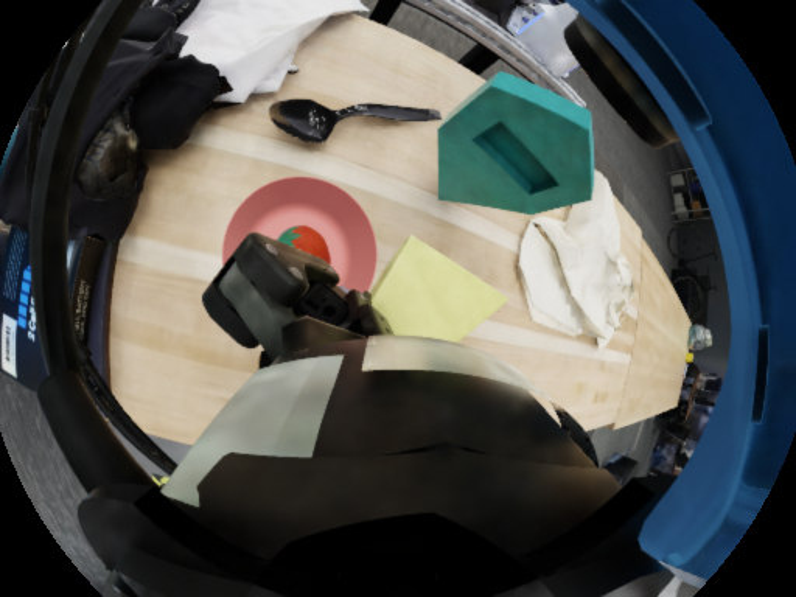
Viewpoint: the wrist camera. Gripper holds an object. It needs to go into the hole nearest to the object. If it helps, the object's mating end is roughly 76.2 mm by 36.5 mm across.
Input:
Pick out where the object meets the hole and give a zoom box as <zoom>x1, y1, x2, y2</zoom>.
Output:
<zoom>300, 10, 710, 420</zoom>
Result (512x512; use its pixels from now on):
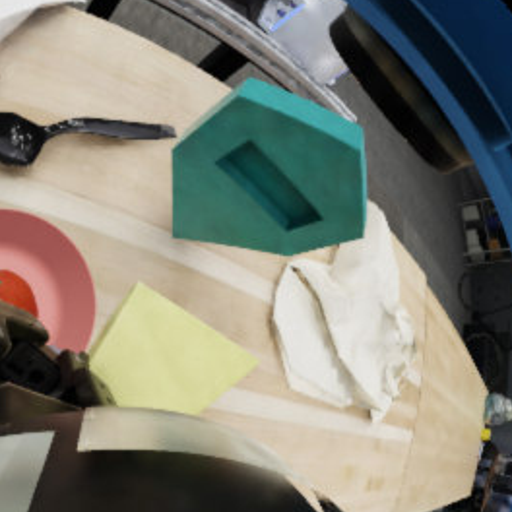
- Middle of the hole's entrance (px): (270, 189)
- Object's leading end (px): (188, 329)
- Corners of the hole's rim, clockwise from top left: (213, 162), (249, 139), (324, 219), (285, 232)
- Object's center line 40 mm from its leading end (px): (156, 397)
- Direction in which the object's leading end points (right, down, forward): [0.45, -0.86, 0.22]
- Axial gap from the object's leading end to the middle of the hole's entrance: 122 mm
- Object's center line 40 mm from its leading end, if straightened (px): (156, 397)
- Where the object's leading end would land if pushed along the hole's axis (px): (255, 178)
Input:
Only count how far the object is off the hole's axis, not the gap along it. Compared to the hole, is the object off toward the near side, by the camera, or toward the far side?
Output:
Toward the near side, 5 mm.
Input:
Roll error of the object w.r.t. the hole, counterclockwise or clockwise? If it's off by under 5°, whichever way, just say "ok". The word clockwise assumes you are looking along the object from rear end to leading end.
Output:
Counterclockwise
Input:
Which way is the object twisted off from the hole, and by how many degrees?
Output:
Counterclockwise, 11°
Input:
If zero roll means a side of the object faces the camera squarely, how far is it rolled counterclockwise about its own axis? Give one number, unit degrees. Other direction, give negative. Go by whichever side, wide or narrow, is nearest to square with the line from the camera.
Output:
-18
